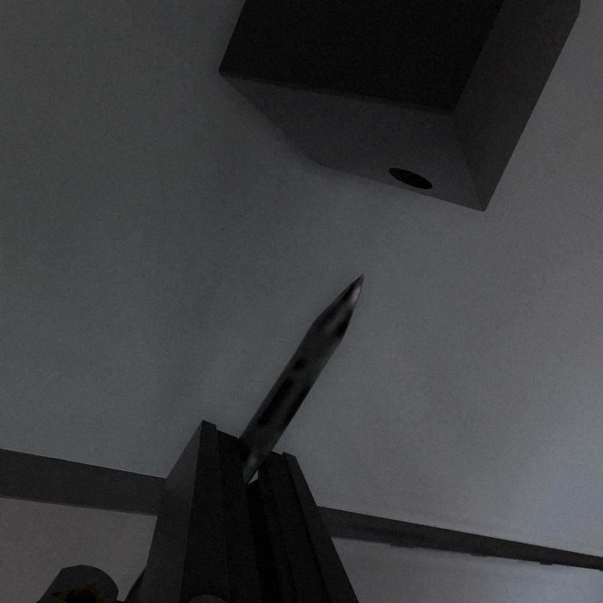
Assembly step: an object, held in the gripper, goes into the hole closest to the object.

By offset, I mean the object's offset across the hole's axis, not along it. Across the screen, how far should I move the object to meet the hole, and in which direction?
0.7 mm to the right
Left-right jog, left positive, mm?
-0.7 mm
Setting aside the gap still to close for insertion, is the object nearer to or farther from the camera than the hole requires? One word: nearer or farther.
farther
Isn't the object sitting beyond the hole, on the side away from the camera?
Yes
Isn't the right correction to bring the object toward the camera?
Yes
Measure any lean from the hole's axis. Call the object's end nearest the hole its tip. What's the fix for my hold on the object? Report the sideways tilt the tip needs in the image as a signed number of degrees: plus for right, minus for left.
-9°
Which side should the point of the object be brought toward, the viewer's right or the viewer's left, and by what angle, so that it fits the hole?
The viewer's left, 9°
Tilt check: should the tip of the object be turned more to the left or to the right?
left
